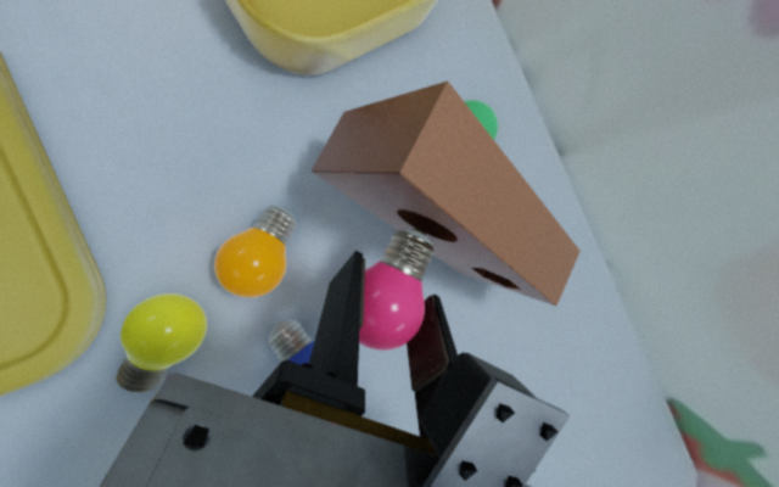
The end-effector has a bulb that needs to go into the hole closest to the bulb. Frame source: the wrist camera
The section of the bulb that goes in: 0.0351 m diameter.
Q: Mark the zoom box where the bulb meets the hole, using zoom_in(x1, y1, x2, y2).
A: zoom_in(310, 200, 510, 400)
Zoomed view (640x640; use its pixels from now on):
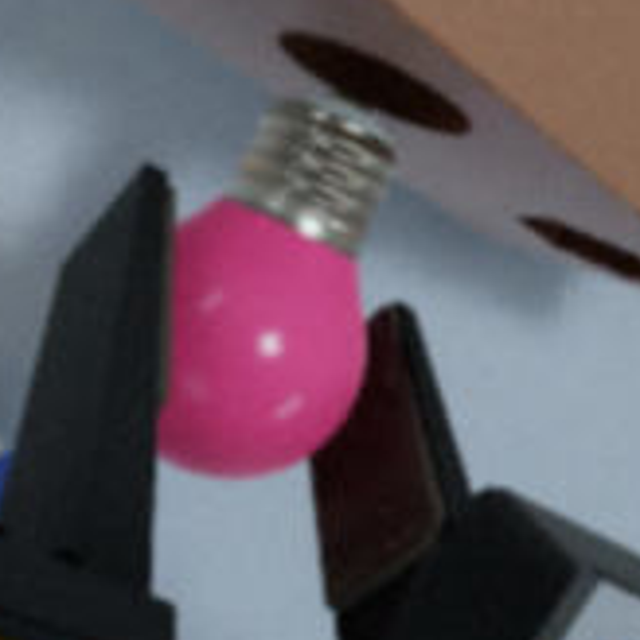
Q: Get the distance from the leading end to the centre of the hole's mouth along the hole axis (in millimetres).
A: 4.2 mm
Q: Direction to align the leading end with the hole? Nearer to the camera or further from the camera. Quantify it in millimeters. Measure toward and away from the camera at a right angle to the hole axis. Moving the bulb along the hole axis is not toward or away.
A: Unclear from this view: somewhere between 0.0 mm and 14.0 mm further. I'd look again from closer, or from another side.
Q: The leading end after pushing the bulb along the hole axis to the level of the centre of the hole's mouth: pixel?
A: (363,75)
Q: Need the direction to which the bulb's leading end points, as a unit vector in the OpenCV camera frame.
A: [0.44, -0.89, 0.11]
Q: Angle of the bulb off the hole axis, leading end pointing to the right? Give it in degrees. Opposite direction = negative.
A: -1
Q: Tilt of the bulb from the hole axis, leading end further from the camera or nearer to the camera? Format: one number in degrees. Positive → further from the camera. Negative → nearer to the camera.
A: -1
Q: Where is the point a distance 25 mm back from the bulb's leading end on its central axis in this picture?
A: (288,229)
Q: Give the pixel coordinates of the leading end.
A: (352,97)
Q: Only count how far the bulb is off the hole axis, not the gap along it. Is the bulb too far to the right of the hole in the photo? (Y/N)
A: N
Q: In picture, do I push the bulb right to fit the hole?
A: Yes
